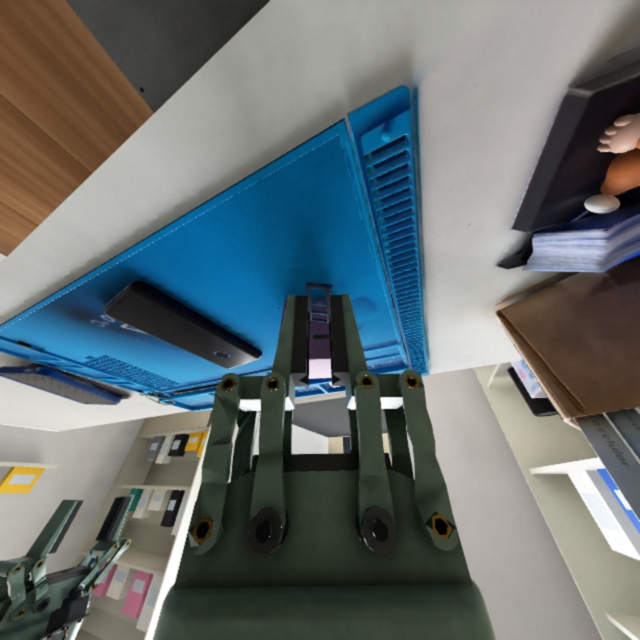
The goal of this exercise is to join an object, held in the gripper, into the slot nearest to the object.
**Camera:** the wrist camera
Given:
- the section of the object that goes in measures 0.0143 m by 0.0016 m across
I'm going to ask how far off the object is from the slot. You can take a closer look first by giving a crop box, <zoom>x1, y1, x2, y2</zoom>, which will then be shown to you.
<zoom>280, 260, 390, 370</zoom>
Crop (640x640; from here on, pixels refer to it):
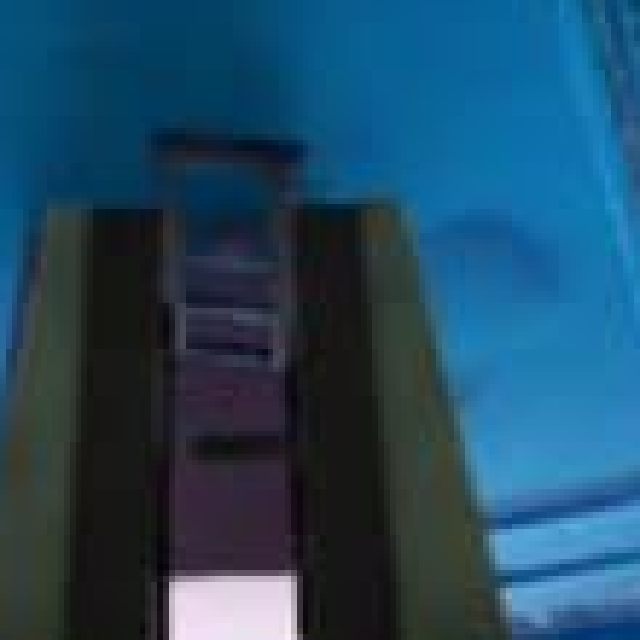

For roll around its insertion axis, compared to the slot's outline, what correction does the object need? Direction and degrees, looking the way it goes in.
Counterclockwise 9°

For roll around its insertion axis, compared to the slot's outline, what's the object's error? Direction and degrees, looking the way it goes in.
Clockwise 9°

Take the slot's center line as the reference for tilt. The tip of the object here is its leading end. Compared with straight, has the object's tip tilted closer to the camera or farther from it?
Farther from the camera.

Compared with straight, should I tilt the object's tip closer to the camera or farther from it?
Closer to the camera.

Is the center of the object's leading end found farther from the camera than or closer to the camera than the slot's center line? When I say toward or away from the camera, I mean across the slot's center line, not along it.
closer

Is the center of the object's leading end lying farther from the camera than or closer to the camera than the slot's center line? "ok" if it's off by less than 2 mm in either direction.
closer

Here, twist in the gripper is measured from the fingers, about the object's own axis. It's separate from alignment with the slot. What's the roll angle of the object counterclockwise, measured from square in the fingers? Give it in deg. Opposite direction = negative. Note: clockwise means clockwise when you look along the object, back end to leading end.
-10

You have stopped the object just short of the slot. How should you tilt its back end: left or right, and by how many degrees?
Left, 3°

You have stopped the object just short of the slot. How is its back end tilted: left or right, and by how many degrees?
Right, 3°
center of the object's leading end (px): (232,354)
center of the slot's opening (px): (247,445)
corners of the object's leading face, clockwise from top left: (179,343), (288,355), (287,365), (176,353)
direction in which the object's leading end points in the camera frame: [0.04, 0.56, 0.83]
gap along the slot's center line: 3.08 cm
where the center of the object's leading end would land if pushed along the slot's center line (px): (254,485)
